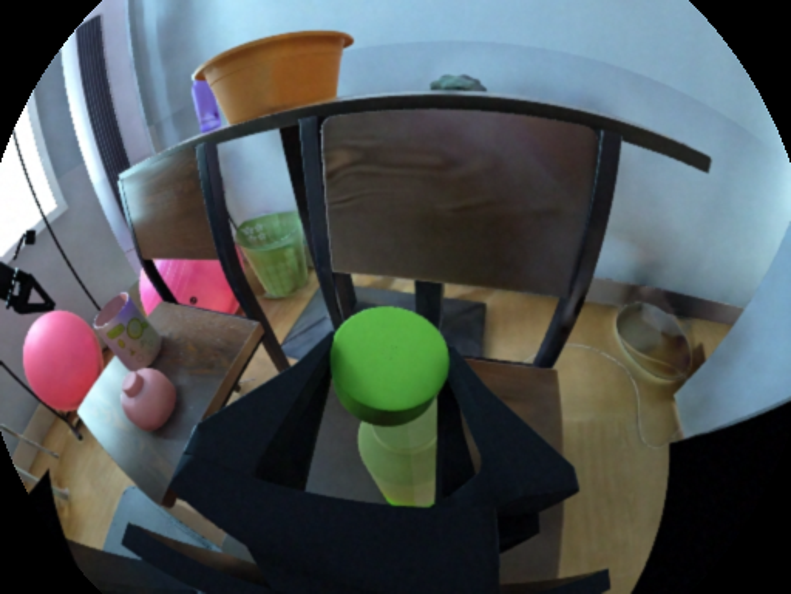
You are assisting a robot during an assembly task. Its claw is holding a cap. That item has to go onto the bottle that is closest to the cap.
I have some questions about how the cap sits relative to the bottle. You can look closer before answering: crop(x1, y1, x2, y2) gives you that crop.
crop(290, 300, 490, 500)
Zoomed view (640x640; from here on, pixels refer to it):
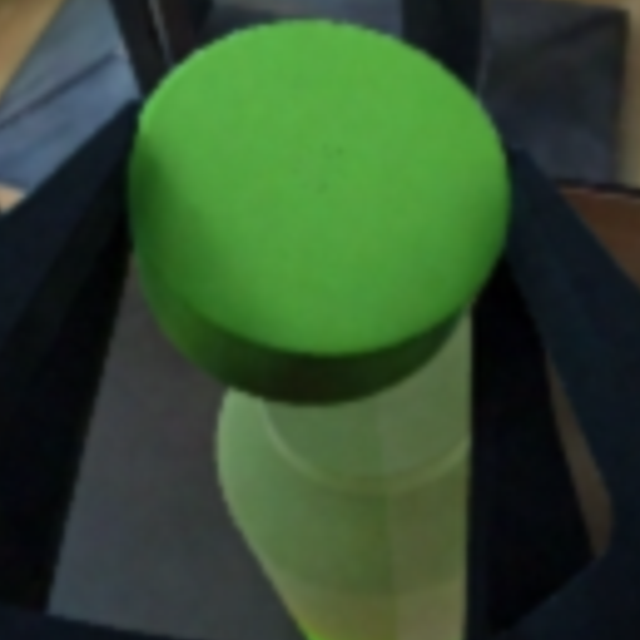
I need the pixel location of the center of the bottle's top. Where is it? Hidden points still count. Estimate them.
[372, 368]
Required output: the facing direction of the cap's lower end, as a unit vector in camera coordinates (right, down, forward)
[-0.11, 0.66, 0.75]
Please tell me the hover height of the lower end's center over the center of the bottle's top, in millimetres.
40
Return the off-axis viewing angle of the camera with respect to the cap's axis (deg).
26
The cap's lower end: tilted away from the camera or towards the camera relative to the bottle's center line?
away
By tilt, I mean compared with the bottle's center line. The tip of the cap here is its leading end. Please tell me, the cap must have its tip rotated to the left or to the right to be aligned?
To the right.
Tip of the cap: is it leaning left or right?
Left.
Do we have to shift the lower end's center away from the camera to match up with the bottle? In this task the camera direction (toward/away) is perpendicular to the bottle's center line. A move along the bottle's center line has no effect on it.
no
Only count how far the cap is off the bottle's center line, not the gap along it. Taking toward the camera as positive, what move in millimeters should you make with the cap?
2 mm
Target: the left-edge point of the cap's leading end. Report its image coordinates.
[136, 252]
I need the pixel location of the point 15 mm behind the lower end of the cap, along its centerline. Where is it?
[317, 195]
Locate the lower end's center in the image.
[306, 245]
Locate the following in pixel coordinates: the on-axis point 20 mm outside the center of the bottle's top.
[367, 316]
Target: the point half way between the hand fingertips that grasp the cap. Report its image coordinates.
[320, 157]
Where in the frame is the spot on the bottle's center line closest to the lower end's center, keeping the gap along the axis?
[361, 250]
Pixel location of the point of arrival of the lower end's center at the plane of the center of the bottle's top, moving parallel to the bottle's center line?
[329, 364]
